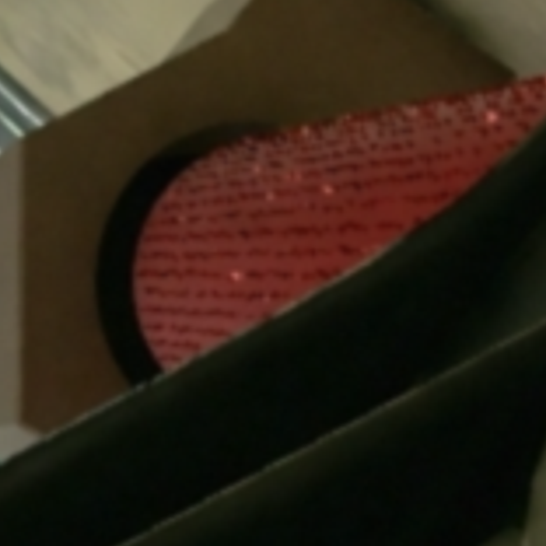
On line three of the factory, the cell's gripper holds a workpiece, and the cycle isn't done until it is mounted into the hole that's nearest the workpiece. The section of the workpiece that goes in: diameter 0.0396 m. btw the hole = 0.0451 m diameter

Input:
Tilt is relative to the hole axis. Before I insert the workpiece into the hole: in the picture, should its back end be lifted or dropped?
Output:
Lifted
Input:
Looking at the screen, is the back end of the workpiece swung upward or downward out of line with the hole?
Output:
downward
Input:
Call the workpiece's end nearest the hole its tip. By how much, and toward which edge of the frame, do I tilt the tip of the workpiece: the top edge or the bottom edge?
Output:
5.2° toward the bottom edge
